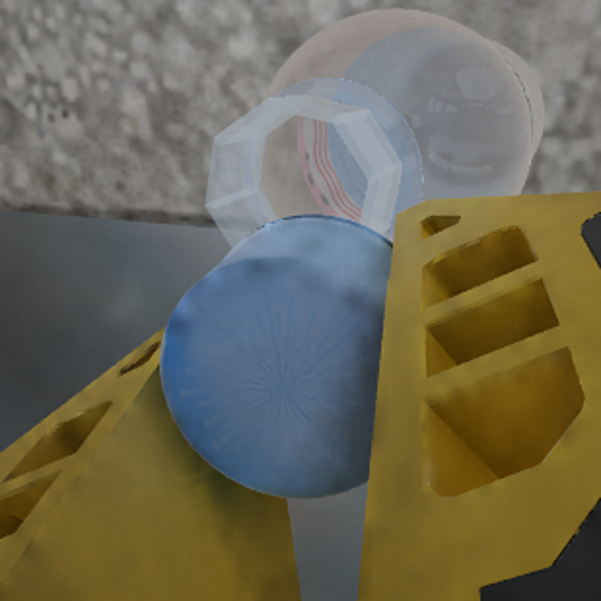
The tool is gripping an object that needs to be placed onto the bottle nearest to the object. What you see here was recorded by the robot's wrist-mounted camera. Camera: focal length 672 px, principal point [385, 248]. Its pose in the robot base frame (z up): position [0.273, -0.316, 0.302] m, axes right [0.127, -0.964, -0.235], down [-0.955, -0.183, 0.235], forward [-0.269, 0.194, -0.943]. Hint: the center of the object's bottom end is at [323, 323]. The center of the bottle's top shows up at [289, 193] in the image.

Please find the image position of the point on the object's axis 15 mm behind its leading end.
[292, 374]
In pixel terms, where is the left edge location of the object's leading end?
[214, 317]
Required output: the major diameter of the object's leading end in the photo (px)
230 px
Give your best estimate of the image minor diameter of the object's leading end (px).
205 px
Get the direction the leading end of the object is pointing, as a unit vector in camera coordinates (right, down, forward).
[0.16, -0.29, 0.94]
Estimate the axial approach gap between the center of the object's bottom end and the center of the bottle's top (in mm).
4 mm
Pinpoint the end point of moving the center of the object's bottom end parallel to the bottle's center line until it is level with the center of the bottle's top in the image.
[332, 314]
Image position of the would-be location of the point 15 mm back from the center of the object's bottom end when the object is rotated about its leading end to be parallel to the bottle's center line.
[282, 366]
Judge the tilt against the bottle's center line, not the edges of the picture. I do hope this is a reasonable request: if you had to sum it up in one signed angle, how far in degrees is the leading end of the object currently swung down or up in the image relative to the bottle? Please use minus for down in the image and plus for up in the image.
+3°
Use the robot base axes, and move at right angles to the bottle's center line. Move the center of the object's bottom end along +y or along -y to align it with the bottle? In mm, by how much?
+y, 8 mm
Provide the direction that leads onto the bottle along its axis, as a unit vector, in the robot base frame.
[0.00, 0.00, -1.00]
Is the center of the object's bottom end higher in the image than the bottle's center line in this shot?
No
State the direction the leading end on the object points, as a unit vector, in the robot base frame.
[0.05, 0.08, -1.00]
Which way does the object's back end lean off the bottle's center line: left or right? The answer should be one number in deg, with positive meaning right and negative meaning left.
4
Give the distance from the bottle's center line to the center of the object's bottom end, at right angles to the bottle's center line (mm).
19 mm
